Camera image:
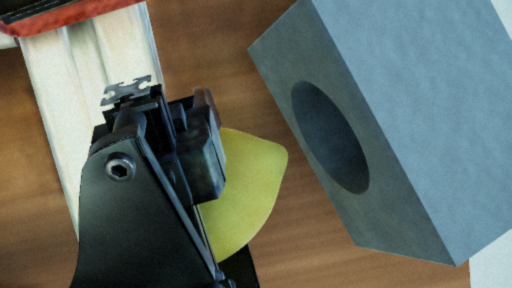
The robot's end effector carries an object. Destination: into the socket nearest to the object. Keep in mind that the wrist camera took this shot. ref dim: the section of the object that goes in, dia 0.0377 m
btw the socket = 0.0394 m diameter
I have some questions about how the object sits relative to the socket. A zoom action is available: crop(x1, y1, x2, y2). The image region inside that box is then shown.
crop(150, 0, 410, 260)
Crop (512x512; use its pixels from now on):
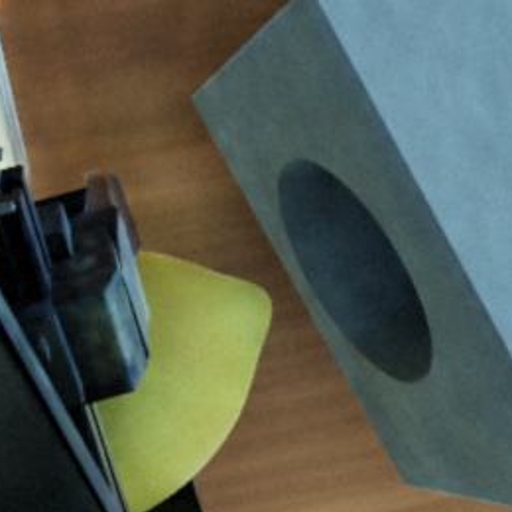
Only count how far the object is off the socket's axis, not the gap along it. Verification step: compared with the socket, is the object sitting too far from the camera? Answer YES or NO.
YES
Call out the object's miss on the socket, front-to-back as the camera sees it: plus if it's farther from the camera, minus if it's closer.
+2.7 mm
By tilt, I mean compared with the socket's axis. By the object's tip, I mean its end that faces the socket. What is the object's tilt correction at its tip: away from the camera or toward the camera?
The tip needs 11.0° away from the camera.
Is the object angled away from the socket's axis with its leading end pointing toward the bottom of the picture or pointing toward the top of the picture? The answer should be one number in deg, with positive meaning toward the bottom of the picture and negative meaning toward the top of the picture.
3.6
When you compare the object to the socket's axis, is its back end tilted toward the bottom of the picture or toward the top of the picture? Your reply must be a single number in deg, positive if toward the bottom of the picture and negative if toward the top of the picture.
-3.6
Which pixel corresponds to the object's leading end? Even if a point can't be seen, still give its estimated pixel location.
(269, 297)
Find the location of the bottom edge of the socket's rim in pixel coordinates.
(417, 383)
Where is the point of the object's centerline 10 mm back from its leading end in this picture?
(211, 326)
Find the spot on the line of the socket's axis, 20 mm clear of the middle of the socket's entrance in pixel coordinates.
(243, 337)
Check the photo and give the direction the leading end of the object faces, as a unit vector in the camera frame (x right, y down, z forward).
[0.89, -0.45, 0.06]
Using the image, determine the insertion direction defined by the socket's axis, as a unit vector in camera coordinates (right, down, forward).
[0.84, -0.48, 0.25]
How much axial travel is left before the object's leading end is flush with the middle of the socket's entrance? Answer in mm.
12.4 mm
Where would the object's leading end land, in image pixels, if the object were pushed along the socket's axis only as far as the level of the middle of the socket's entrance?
(335, 258)
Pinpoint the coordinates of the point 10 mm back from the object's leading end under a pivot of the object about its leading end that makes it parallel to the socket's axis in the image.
(215, 329)
